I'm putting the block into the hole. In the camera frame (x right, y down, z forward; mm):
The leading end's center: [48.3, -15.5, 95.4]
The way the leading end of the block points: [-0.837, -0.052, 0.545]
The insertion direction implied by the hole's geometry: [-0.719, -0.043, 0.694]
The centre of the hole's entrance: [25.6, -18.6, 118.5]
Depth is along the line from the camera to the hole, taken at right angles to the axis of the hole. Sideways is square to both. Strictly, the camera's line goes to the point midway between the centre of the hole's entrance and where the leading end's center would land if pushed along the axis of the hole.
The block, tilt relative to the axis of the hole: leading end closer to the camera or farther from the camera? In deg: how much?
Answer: 11 deg closer
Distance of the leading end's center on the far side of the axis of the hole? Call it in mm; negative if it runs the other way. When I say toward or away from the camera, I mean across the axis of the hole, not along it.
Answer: -1.2
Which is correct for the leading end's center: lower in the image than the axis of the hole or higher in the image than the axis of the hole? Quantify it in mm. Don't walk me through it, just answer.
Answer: 1.5 mm lower
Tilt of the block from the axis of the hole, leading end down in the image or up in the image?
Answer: Up
